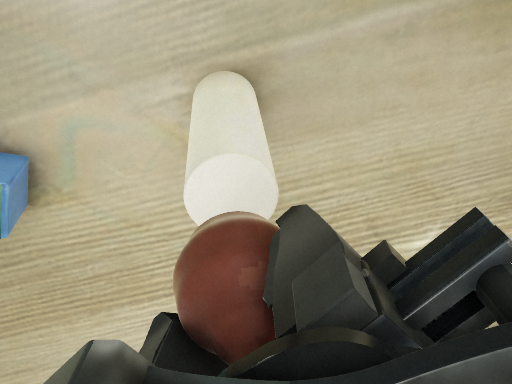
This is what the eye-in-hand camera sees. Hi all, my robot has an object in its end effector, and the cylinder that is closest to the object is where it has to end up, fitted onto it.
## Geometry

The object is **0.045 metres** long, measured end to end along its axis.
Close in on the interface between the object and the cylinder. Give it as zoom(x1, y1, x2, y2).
zoom(50, 94, 340, 384)
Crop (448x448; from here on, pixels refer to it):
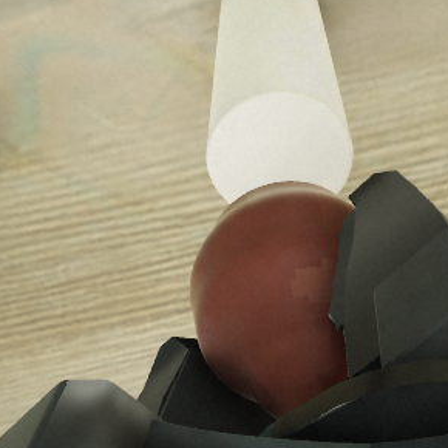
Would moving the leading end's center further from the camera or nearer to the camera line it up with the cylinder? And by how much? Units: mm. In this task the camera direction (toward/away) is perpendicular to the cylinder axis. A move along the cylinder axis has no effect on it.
nearer, 0.5 mm
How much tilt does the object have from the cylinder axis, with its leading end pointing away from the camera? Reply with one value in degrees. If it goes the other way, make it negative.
-1
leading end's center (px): [284, 244]
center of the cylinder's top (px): [280, 161]
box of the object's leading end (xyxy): [206, 178, 359, 303]
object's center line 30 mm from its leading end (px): [314, 376]
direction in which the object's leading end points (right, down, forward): [-0.17, -0.49, 0.85]
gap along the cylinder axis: 27.1 mm
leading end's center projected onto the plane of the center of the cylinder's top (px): [279, 163]
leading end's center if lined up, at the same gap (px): [286, 241]
